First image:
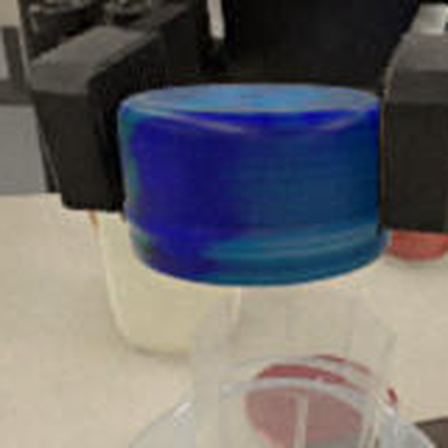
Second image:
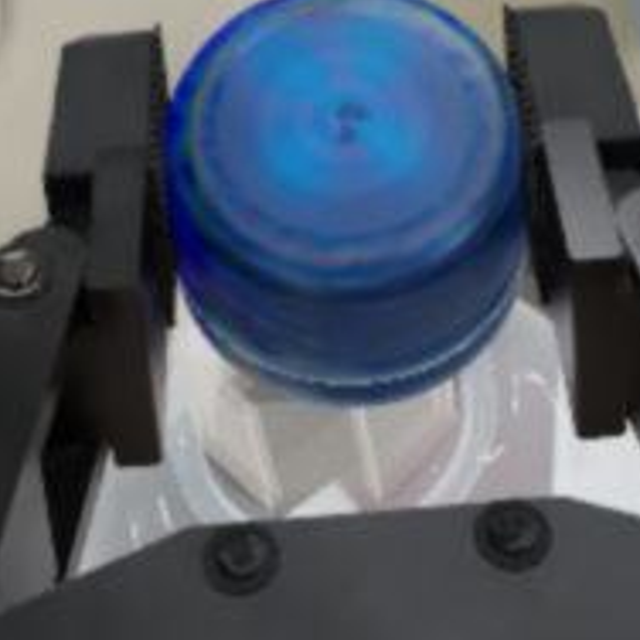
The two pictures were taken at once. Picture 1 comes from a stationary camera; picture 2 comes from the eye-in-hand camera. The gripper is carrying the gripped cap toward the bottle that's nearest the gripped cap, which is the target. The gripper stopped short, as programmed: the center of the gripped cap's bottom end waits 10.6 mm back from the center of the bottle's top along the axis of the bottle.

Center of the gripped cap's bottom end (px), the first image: (263, 240)
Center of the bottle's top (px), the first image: (296, 334)
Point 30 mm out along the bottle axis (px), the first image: (310, 94)
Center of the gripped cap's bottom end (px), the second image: (349, 238)
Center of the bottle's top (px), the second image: (304, 293)
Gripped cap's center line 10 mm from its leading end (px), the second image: (345, 170)
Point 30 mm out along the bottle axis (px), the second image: (249, 63)
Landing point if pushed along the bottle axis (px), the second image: (366, 316)
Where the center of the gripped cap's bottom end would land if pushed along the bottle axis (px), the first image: (261, 312)
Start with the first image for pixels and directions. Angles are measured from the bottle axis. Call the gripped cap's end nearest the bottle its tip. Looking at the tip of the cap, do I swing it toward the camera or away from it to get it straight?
Away
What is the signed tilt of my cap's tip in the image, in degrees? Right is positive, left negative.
4°
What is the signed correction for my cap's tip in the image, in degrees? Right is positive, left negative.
-4°
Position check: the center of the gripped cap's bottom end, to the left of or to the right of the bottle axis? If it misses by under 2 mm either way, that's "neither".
Left
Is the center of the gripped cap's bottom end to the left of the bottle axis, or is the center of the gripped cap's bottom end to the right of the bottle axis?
Left
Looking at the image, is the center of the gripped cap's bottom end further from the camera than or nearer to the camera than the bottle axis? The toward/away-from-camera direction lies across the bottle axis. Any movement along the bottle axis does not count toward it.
Further
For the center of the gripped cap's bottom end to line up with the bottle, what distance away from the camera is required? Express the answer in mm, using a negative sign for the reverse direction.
-4.7
